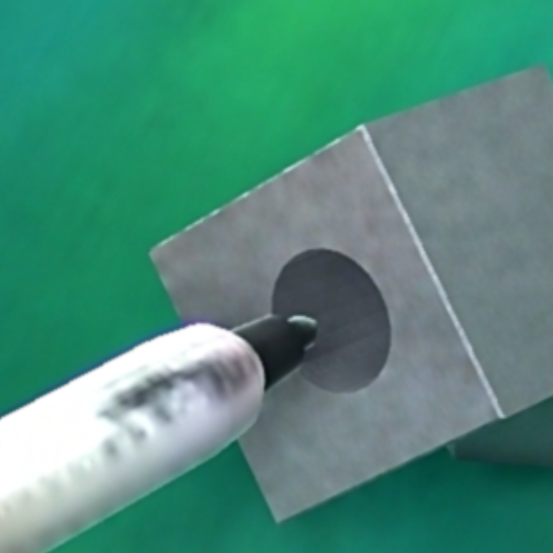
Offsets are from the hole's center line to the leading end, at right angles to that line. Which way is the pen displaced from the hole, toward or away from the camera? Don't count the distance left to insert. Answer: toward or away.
toward
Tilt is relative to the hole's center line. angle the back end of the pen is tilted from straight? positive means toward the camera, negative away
-5°
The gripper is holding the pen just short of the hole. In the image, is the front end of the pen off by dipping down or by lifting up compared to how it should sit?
up
